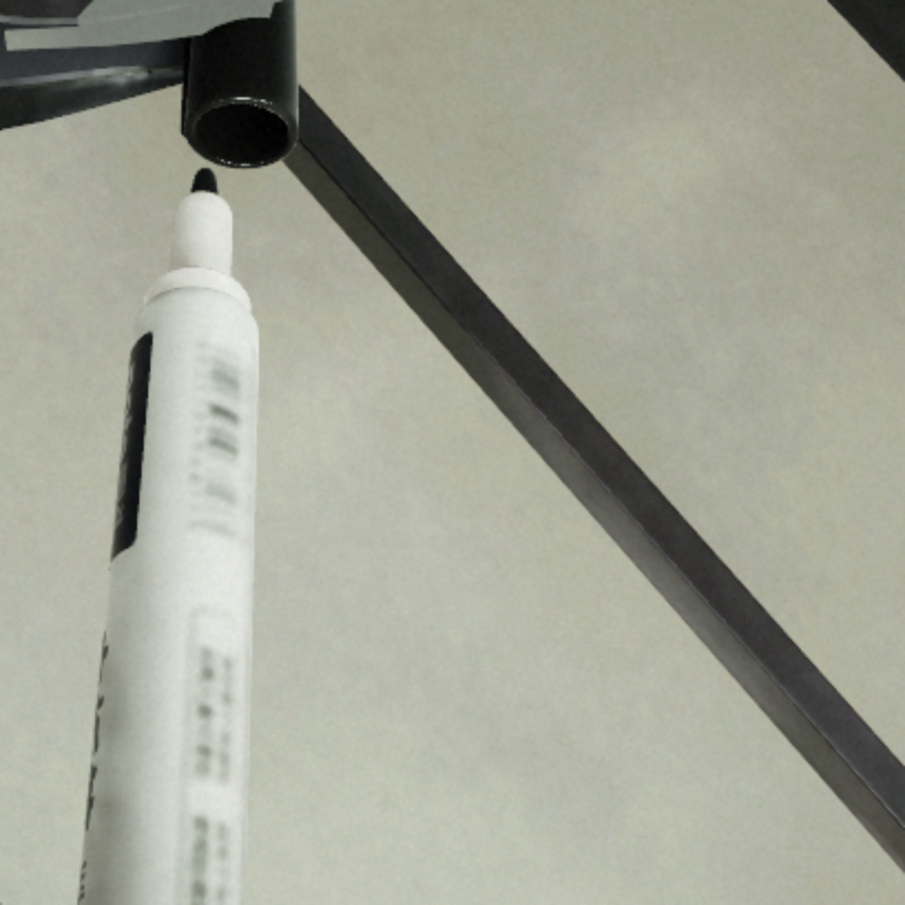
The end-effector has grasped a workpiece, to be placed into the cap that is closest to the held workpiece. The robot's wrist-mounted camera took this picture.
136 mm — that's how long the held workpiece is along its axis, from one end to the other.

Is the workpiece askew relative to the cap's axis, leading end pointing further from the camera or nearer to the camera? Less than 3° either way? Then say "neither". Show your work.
If it were straight, the workpiece would be seen about 57° from end-on
It's seen about 41° from end-on
Its tail end leans 57 - 41 = 16° nearer to the camera, so its leading end points further from the camera
So: further
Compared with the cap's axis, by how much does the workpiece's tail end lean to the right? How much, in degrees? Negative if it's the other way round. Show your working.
Leading end at (205, 170)
50 mm back along its center line: (186, 496)
If it were straight, that would be at (193, 546)
The difference has a component of 6.2 px to the left
At about 8.74 px/mm, that's 6.2 / 8.74 = 0.7 mm
Its tail end leans asin(0.7 / 50) = 1° that way, so its leading end points to the right
So: -1
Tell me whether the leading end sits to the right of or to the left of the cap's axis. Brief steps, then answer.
Leading end at (205, 170), cap at (241, 136)
Gap along the axis ≈ 2.3 mm
Pushed straight in, it lands at (206, 154)
Its miss has a component of 34.5 px to the left
Scale that way ≈ 7.89 px/mm
Offset = 34.5 / 7.89 = 4.4 mm
So: left
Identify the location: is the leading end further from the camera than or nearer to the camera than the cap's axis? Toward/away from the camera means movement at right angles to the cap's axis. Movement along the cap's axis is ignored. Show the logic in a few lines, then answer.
Leading end at (205, 170), cap at (241, 136)
Gap along the axis ≈ 2.3 mm
Pushed straight in, it lands at (206, 154)
Its miss has a component of 19.8 px further from the camera
Scale that way ≈ 4.85 px/mm
Offset = 19.8 / 4.85 = 4.1 mm
So: further
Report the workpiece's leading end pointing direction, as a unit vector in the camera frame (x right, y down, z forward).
[0.02, -0.90, 0.44]
